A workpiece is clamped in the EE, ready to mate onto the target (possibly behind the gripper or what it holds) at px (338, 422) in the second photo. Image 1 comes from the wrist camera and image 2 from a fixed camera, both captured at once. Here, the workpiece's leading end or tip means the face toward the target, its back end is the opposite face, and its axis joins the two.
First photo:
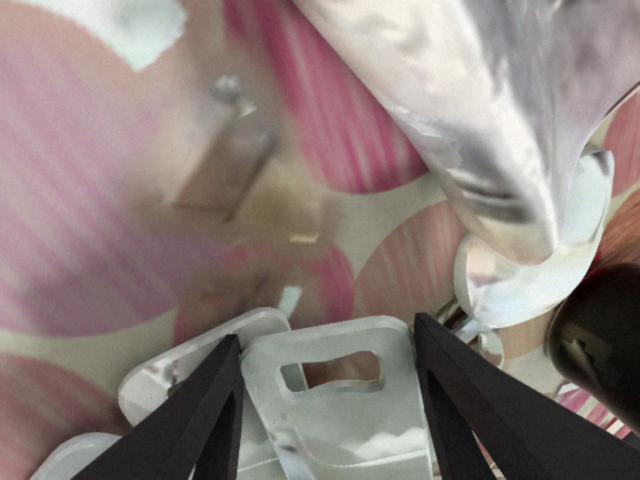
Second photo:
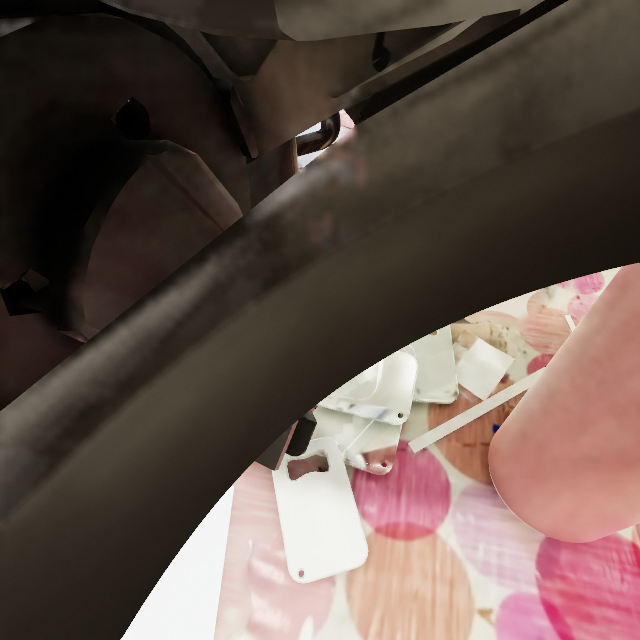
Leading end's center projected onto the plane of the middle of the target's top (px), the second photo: (353, 387)
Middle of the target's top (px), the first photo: (244, 434)
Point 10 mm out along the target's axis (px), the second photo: (337, 416)
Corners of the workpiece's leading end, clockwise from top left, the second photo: (306, 333), (420, 356), (406, 428), (290, 398)
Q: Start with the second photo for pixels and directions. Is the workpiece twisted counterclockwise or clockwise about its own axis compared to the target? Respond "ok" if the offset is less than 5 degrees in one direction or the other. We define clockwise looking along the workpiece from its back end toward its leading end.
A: ok
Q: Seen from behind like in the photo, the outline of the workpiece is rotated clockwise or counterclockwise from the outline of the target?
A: counterclockwise
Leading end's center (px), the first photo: (345, 420)
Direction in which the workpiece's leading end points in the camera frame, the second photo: [0.23, 0.24, 0.94]
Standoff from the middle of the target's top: 13.5 mm
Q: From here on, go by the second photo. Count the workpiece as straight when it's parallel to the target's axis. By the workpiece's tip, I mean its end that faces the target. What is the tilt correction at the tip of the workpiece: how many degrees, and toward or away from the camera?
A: 26° toward the camera
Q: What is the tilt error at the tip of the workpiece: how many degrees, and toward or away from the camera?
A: 26° away from the camera
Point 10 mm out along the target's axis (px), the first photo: (255, 459)
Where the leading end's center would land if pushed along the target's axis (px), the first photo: (325, 390)
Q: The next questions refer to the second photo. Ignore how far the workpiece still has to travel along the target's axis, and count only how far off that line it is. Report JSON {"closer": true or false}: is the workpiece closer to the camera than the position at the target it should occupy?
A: {"closer": false}
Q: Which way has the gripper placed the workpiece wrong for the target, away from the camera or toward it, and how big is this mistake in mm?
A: Away from the camera, 27.9 mm.
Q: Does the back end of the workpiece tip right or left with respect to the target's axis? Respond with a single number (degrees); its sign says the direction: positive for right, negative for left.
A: -10
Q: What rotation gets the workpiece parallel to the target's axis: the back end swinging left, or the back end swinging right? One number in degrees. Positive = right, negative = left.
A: 10
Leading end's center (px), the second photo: (353, 378)
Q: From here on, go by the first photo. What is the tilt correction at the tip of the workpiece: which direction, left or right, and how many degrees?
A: Left, 27°
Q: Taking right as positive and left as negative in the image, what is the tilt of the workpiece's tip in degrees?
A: 27°
